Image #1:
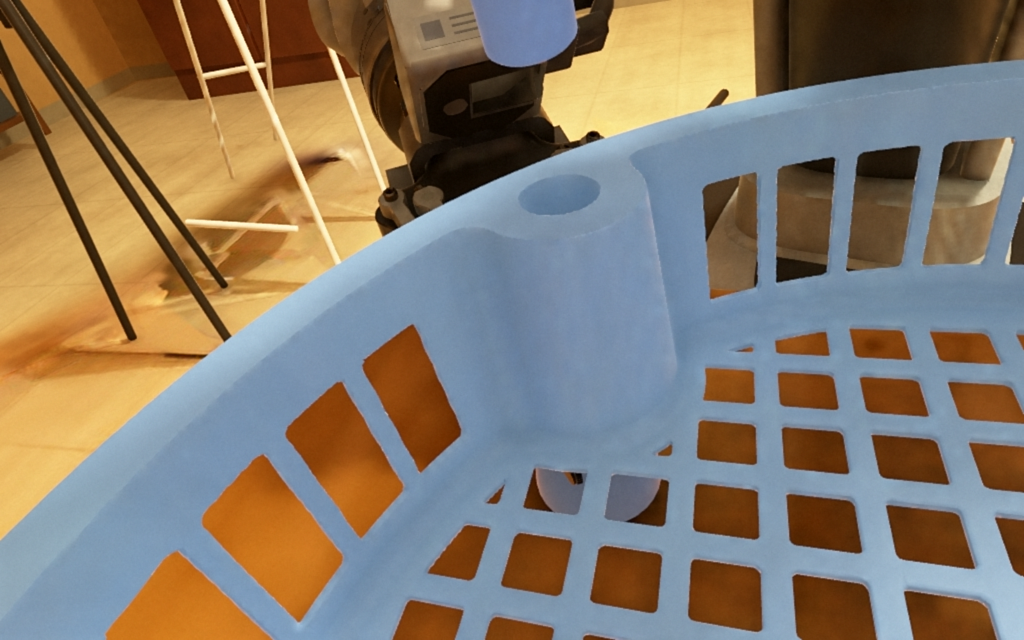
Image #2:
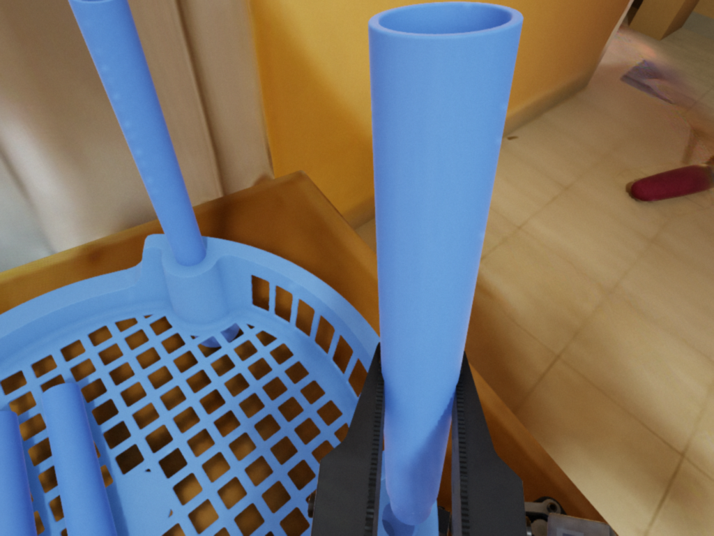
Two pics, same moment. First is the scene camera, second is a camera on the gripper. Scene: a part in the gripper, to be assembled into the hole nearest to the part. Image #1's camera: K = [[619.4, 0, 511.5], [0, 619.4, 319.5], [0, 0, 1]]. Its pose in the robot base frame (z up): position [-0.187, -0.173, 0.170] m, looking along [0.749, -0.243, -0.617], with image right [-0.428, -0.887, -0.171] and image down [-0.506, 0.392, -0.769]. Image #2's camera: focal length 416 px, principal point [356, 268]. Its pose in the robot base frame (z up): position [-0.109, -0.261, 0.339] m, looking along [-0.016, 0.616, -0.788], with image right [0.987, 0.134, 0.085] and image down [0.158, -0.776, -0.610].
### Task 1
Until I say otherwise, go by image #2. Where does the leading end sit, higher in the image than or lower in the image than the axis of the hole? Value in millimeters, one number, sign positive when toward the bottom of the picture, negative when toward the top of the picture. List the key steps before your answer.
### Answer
Leading end at [410, 502], hole at [400, 519]
Gap along the axis ≈ 33.6 mm
Pushed straight in, it lands at [398, 514]
Its miss has a component of 5.1 px toward the top of the picture
Scale that way ≈ 2.34 px/mm
Offset = 5.1 / 2.34 = 2.2 mm
=> -2.2
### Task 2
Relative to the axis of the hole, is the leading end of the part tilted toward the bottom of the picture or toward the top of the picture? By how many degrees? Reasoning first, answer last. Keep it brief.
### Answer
Leading end at [410, 502]
50 mm back along its center line: [414, 450]
If it were straight, that would be at [438, 478]
The difference has a component of 28.2 px toward the top of the picture
At about 3.13 px/mm, that's 28.2 / 3.13 = 9.0 mm
Its rear end leans asin(9.0 / 50) = 10° that way, so its leading end points toward the bottom of the picture
=> 10° down
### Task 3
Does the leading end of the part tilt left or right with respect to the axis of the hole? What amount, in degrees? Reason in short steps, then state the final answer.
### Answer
Leading end at [410, 502]
50 mm back along its center line: [414, 450]
If it were straight, that would be at [438, 478]
The difference has a component of 20.5 px left
At about 2.84 px/mm, that's 20.5 / 2.84 = 7.2 mm
Its rear end leans asin(7.2 / 50) = 8° that way, so its leading end points right
=> 8° right
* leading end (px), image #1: [531, 42]
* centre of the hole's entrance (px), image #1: [559, 193]
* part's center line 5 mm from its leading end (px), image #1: [526, 17]
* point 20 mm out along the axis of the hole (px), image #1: [547, 107]
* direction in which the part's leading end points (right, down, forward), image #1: [0.24, 0.60, 0.76]
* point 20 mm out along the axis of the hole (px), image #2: [408, 513]
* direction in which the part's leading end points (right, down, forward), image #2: [0.06, 0.74, 0.67]
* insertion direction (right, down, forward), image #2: [-0.08, 0.61, 0.79]
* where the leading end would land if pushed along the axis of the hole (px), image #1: [554, 199]
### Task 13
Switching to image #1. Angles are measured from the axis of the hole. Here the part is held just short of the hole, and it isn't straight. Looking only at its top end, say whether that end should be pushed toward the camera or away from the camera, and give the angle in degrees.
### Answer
Away from the camera, 13°
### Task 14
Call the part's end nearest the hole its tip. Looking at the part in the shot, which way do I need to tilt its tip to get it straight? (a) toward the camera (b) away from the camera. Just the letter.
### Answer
a
